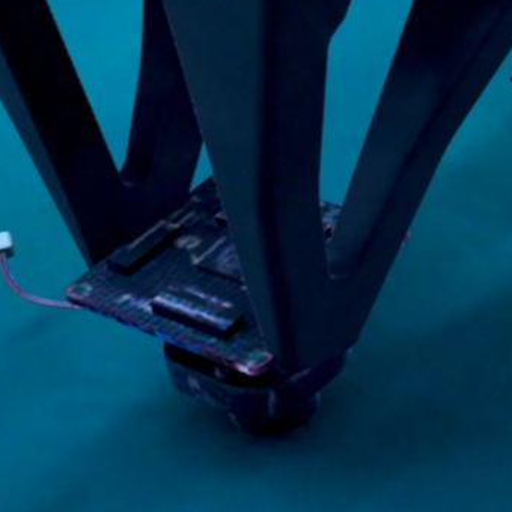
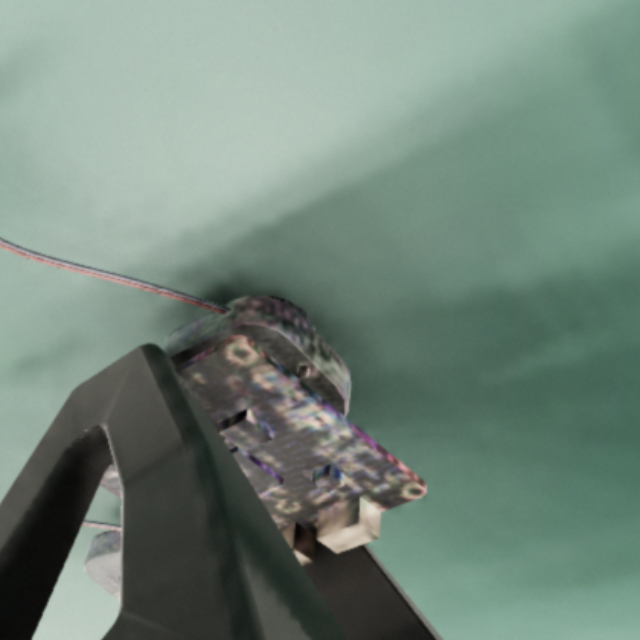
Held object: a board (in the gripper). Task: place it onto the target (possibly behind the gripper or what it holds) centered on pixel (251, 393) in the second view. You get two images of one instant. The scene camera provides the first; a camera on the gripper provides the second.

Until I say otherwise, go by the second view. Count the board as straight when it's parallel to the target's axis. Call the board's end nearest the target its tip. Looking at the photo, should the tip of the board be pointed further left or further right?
It should be pointed further right.
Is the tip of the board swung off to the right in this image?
No.
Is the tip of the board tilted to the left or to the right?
The tip is tilted to the left.
